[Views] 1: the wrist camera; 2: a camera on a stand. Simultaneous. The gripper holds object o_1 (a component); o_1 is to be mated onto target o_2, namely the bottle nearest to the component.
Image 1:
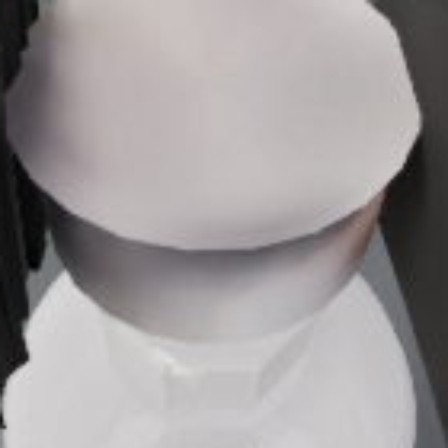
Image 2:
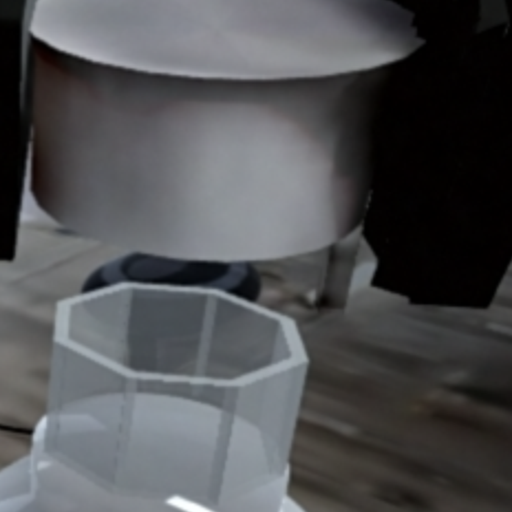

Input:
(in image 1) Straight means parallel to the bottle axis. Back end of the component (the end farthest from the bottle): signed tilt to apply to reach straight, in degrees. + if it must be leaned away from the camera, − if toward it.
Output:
-6°

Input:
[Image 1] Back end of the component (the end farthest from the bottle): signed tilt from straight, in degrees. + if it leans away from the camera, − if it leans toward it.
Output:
6°
